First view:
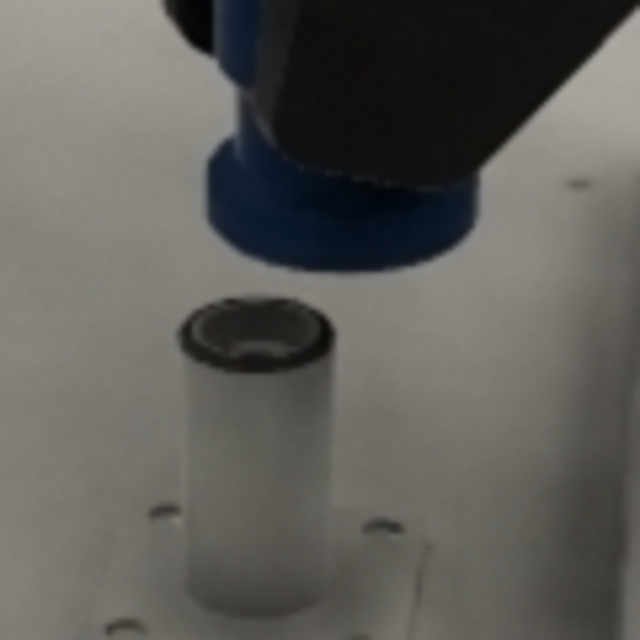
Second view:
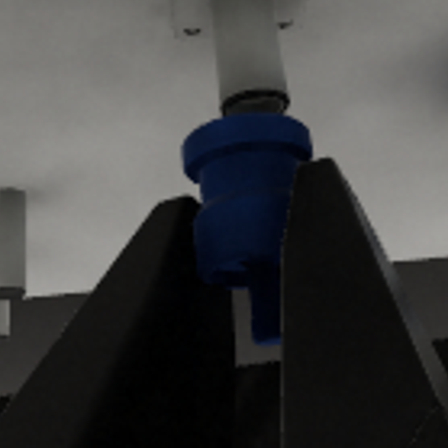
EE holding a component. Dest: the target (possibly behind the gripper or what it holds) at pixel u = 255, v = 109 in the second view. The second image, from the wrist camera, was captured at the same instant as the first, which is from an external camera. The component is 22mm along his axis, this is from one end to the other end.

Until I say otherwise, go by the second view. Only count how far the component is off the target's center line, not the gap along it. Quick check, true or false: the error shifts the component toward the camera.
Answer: True
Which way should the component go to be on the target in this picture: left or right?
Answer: right
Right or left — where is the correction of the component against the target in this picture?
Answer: Right
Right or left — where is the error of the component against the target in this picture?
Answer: Left
